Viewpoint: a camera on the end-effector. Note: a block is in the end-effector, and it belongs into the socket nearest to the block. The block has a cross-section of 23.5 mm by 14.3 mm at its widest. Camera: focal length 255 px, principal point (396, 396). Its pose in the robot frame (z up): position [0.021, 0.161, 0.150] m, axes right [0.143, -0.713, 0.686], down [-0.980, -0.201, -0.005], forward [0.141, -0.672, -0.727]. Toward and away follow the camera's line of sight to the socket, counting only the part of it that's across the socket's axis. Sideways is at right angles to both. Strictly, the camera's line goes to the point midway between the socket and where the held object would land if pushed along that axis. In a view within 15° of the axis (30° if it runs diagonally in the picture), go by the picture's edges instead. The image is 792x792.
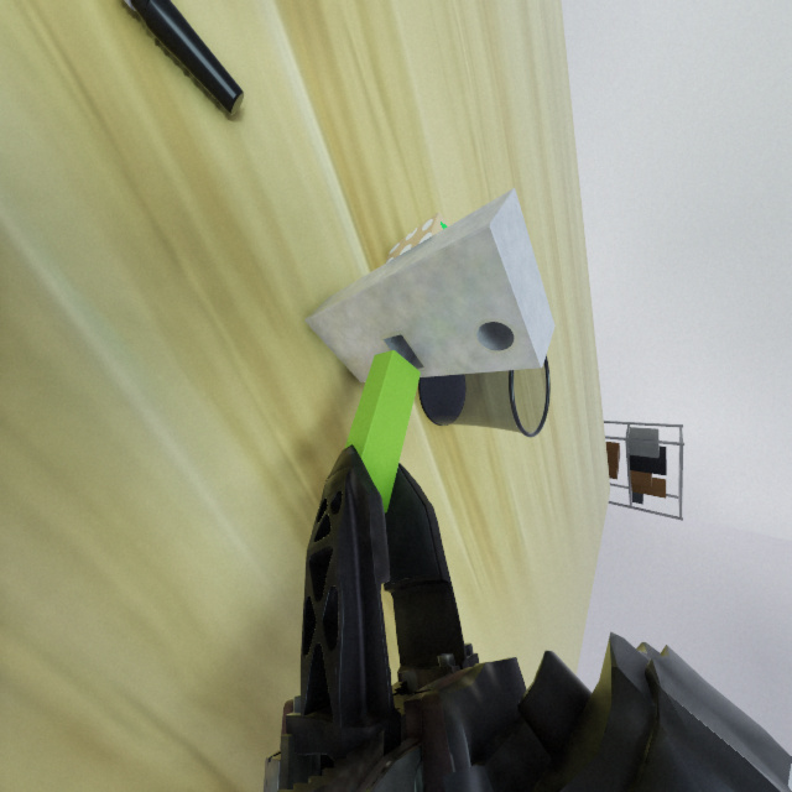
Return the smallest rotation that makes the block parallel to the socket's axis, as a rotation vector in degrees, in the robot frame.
[-2, -4, -16]
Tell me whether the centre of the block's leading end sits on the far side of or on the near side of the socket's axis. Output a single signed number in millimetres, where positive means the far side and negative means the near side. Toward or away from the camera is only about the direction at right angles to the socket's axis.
-4.5
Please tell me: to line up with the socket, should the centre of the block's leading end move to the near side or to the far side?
far side
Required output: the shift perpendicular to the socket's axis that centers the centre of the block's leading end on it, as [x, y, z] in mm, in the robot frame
[-0.9, -1.6, -4.2]
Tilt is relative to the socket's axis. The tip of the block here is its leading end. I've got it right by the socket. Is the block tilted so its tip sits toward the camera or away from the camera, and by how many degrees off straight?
Tip toward the camera, 5°
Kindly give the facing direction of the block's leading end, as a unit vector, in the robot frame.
[0.97, -0.23, -0.08]
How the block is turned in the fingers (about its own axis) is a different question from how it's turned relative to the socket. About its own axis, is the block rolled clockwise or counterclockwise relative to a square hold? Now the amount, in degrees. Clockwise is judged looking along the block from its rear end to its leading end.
1 degree clockwise
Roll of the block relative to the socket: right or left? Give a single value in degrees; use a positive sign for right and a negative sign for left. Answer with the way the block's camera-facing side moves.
1
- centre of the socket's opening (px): (403, 353)
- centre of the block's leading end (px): (398, 363)
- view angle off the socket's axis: 54 degrees
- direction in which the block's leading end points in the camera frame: [0.24, -0.91, 0.35]
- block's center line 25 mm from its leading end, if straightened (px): (374, 398)
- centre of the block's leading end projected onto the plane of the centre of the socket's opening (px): (407, 350)
